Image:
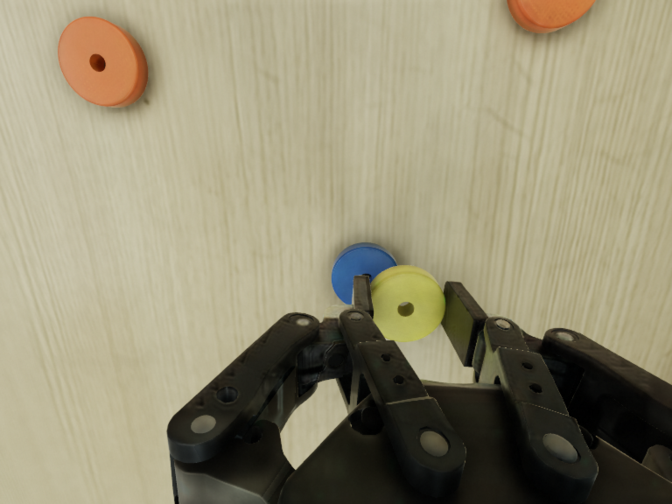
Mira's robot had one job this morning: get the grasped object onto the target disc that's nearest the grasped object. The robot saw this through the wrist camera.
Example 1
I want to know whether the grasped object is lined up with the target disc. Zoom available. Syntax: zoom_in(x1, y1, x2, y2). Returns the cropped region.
zoom_in(290, 190, 520, 420)
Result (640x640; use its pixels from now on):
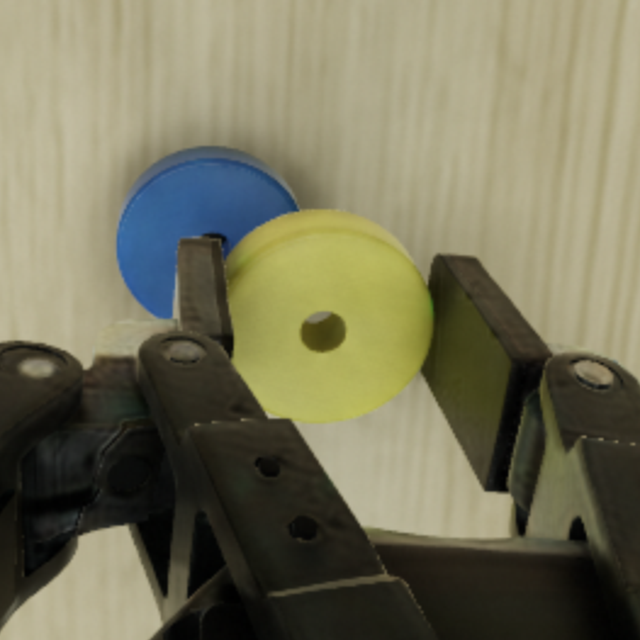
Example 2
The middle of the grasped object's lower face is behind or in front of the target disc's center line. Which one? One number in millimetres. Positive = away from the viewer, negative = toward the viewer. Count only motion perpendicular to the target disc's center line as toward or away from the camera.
+6
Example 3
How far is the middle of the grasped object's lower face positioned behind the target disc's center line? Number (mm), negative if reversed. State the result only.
+6
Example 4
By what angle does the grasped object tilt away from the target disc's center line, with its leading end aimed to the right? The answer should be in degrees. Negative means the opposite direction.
0
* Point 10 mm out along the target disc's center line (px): [214, 271]
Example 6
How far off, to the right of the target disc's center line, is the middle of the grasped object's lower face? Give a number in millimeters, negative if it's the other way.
+16
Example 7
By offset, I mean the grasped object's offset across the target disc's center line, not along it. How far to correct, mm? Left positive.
16 mm
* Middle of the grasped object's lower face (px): [314, 303]
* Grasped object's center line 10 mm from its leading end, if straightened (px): [323, 330]
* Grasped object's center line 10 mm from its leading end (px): [323, 331]
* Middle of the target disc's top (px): [211, 249]
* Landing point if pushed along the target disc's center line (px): [298, 257]
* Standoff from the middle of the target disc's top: 20 mm
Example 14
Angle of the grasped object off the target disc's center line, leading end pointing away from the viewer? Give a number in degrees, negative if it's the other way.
-2
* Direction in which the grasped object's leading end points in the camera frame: [0.01, -0.34, 0.94]
